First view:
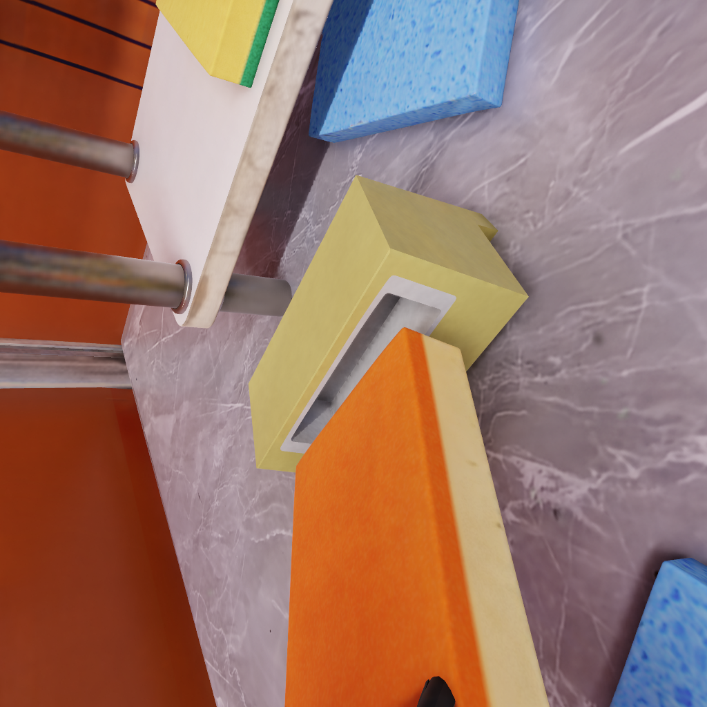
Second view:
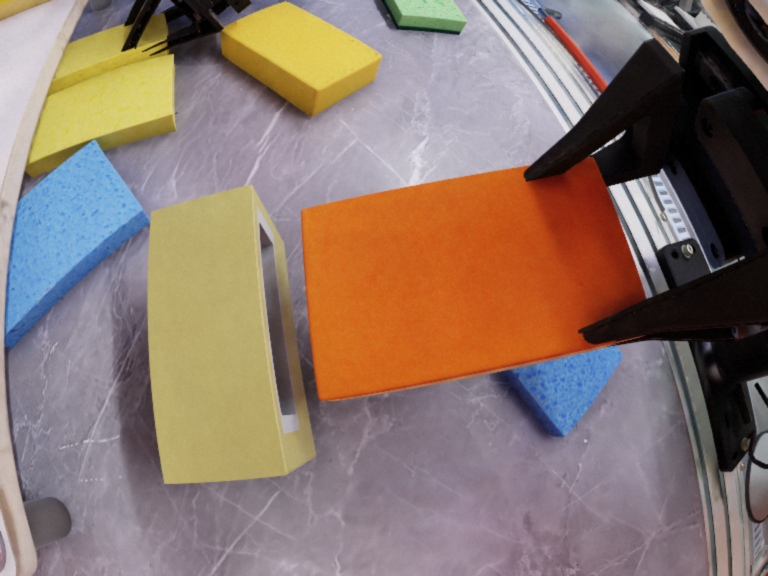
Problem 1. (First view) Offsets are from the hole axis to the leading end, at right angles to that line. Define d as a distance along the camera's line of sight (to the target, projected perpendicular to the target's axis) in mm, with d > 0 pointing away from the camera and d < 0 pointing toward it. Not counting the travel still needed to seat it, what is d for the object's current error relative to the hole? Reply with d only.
-2

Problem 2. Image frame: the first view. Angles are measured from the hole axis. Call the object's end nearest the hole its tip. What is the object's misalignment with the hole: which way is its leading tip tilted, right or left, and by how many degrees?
Right, 9 degrees

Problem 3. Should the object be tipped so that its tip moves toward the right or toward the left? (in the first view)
Its tip should move toward the left.

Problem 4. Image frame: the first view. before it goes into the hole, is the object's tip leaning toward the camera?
no
